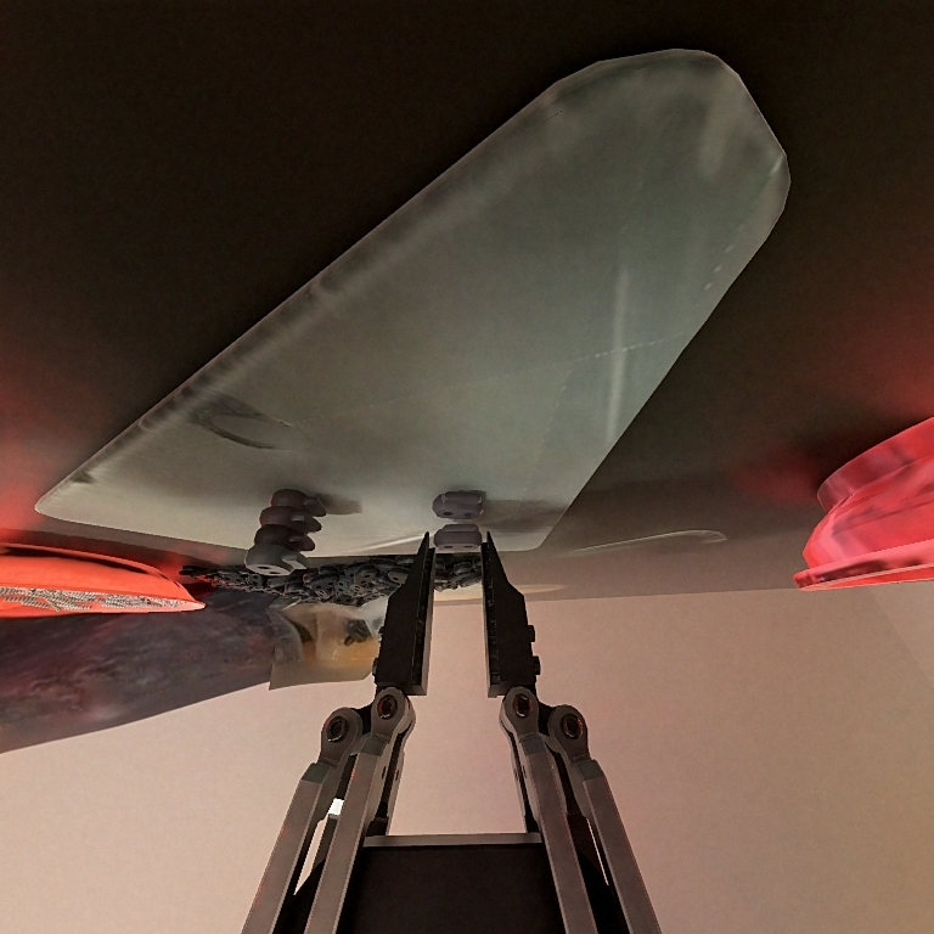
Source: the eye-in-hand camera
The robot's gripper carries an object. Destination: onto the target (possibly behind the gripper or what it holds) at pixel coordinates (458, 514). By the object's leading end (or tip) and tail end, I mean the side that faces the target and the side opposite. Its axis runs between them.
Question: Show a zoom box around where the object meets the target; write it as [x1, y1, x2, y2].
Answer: [400, 440, 530, 570]
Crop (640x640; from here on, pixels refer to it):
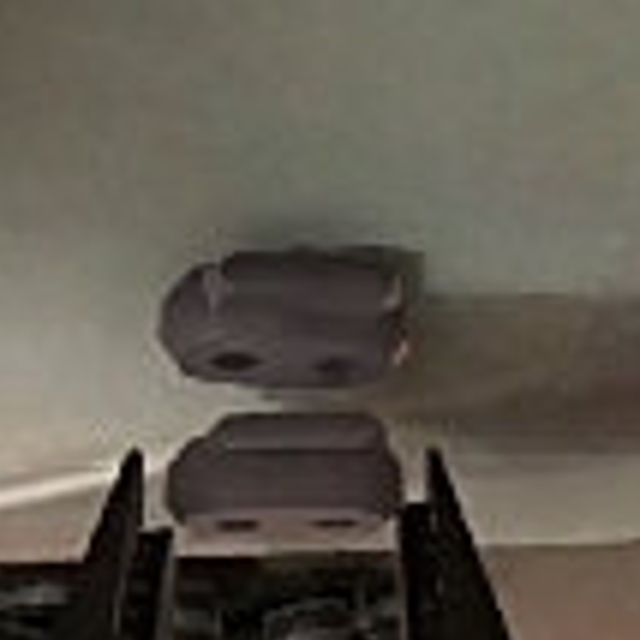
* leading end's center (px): (284, 448)
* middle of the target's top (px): (285, 363)
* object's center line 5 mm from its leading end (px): (284, 501)
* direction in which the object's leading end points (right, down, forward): [-0.01, -0.88, 0.47]
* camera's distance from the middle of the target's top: 13.2 cm
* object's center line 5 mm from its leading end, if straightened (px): (285, 500)
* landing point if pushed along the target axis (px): (283, 419)

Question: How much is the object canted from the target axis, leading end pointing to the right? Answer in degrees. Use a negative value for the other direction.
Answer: +1

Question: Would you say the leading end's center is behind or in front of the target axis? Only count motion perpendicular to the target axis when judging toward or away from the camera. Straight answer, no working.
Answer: behind

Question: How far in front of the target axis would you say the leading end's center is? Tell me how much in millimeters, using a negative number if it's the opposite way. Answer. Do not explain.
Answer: -14

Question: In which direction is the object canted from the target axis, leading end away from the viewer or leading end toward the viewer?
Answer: toward

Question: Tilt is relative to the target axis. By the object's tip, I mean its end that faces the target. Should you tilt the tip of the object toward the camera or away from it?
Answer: away
